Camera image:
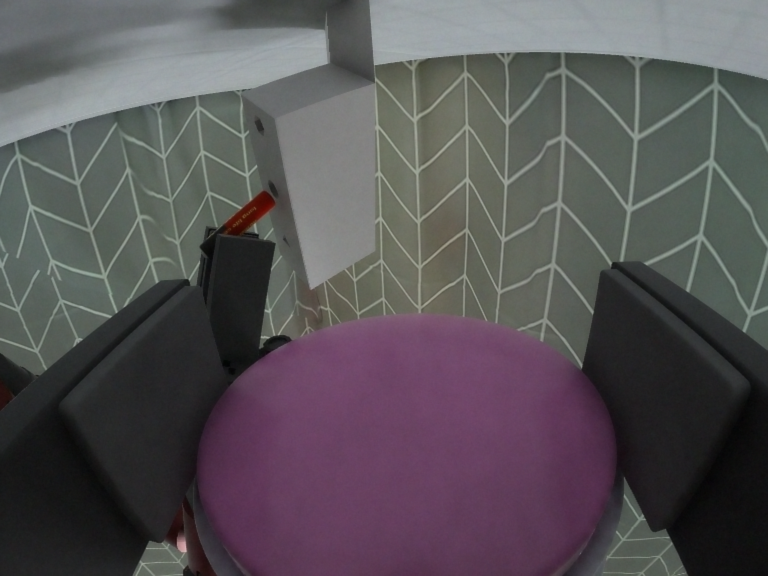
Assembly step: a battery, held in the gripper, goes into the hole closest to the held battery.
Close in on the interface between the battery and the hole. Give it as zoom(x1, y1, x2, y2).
zoom(190, 140, 310, 260)
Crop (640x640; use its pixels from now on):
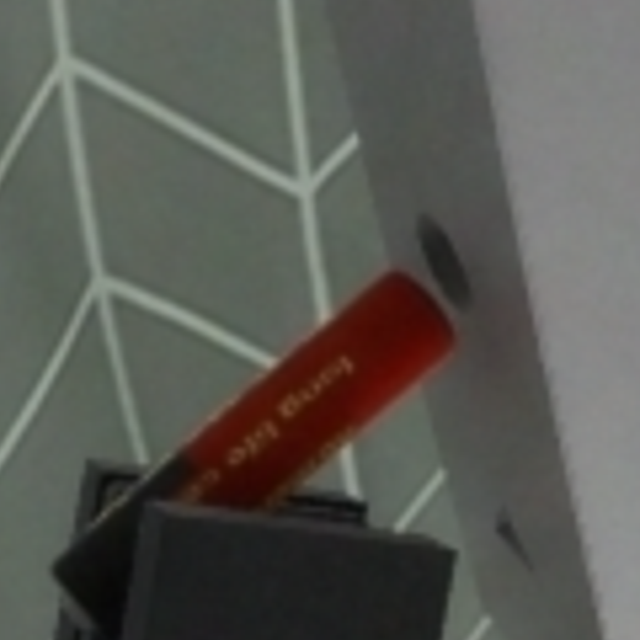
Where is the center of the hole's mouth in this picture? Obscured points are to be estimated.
(444, 264)
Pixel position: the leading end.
(427, 304)
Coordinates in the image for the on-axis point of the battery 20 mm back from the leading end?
(268, 440)
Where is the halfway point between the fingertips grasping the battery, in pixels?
(263, 511)
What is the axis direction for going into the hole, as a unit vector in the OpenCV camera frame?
[0.77, -0.51, 0.38]
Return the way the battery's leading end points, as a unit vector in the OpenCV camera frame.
[0.66, -0.68, 0.31]
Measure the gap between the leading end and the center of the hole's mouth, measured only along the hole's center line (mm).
2.9 mm
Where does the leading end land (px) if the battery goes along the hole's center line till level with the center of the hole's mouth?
(453, 291)
